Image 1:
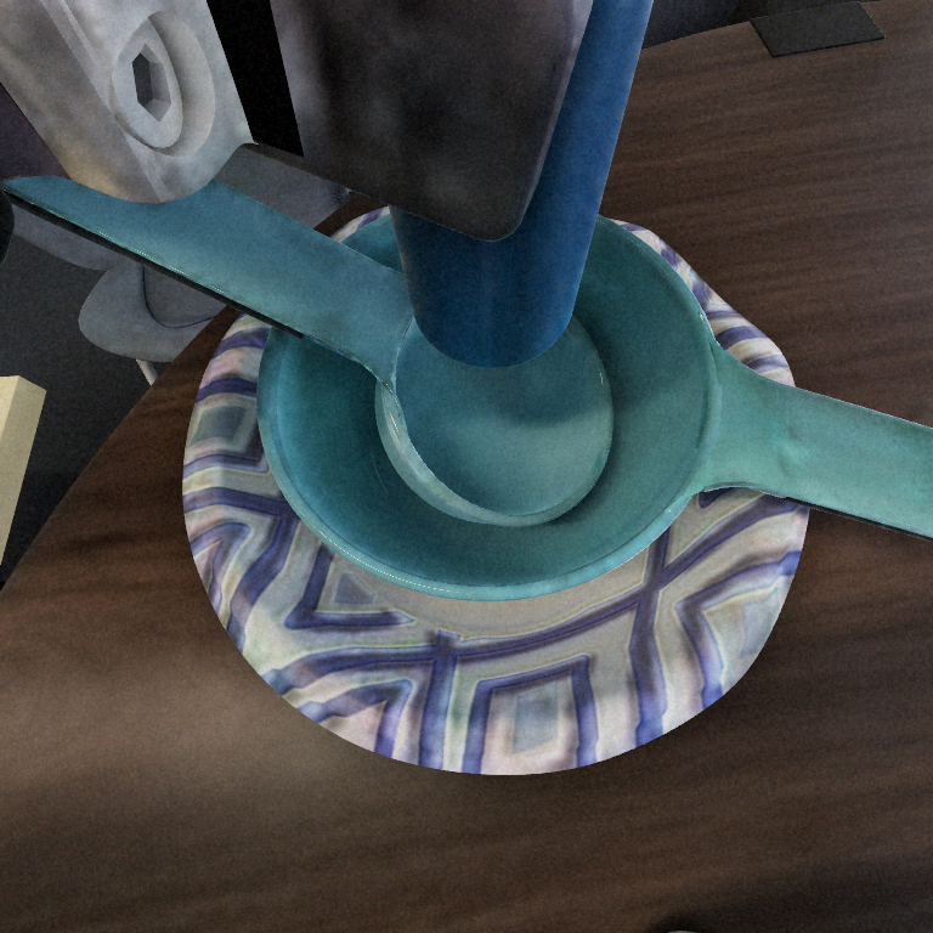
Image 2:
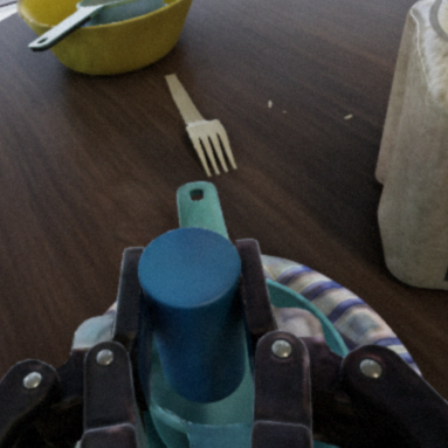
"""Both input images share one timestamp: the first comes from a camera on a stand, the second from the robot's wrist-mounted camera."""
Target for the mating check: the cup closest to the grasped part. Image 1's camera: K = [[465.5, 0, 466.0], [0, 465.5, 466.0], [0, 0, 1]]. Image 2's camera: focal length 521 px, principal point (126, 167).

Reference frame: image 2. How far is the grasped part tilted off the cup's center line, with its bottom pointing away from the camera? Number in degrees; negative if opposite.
+0.3

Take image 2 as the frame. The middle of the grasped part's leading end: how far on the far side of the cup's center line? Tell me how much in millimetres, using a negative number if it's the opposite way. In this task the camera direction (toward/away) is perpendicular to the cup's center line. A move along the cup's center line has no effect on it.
-1.7

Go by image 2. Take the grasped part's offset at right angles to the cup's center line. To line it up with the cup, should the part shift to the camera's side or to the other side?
the other side
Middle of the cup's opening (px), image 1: (485, 364)
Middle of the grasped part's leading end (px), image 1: (492, 300)
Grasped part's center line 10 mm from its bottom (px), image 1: (493, 260)
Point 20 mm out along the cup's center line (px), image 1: (484, 296)
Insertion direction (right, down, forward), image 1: [0.04, 0.33, 0.94]
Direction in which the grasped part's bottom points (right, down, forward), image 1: [0.04, 0.34, 0.94]
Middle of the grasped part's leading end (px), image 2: (203, 363)
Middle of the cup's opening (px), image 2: (229, 367)
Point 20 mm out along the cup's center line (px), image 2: (227, 339)
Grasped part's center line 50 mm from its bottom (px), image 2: (191, 282)
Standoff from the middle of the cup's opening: 7.3 mm
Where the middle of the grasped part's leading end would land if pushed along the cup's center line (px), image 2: (205, 373)
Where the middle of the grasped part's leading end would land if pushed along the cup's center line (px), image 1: (492, 324)
